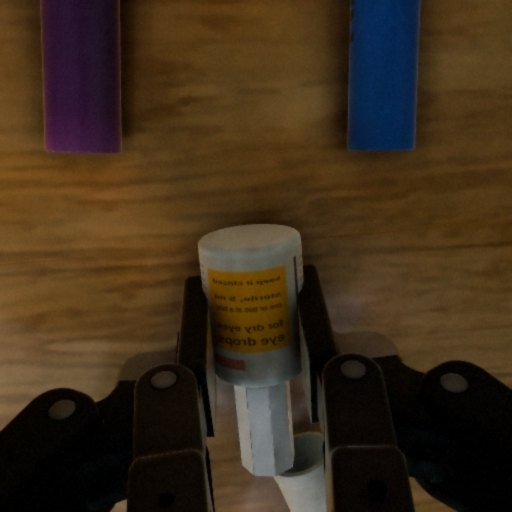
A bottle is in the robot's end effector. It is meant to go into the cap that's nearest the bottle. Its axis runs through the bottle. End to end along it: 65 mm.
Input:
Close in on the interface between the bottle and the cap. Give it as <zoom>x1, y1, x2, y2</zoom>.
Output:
<zoom>140, 252, 400, 512</zoom>
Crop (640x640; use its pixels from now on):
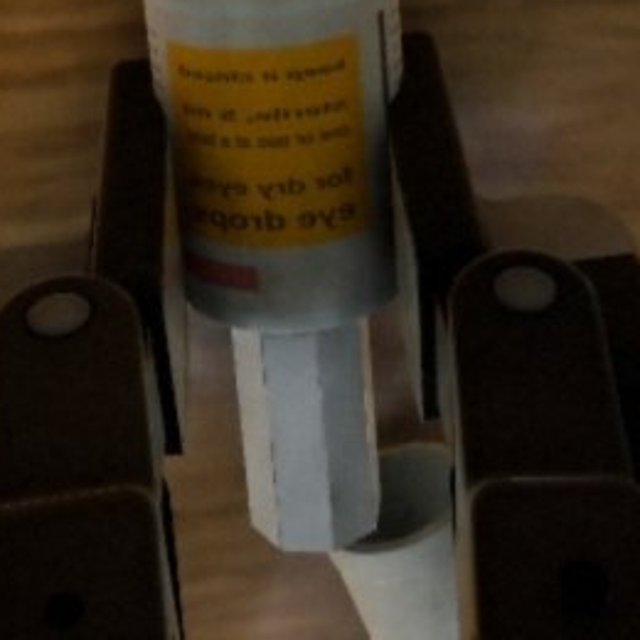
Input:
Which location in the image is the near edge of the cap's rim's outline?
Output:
[412, 534]
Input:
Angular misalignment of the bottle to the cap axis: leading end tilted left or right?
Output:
Left
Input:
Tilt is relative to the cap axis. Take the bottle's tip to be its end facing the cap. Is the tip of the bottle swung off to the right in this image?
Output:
No.
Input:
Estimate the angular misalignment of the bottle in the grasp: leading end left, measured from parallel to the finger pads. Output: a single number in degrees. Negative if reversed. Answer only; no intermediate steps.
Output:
0
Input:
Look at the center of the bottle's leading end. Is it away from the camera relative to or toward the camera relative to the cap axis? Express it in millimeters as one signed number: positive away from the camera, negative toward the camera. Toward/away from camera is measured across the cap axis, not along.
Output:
-4
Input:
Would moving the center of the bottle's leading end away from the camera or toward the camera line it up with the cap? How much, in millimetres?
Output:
Away, 4 mm
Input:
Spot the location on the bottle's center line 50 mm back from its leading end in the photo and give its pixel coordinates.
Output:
[280, 97]
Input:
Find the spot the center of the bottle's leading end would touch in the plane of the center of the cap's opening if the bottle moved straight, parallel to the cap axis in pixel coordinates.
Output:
[329, 542]
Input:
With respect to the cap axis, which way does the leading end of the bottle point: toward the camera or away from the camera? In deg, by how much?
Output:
Away, 3°
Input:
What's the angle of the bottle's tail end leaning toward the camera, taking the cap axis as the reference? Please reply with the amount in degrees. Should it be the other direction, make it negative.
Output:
+3
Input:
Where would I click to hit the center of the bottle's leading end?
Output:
[316, 511]
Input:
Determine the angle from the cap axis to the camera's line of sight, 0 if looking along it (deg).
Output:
56°
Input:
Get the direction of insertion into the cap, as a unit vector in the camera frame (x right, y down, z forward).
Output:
[0.34, 0.90, 0.27]
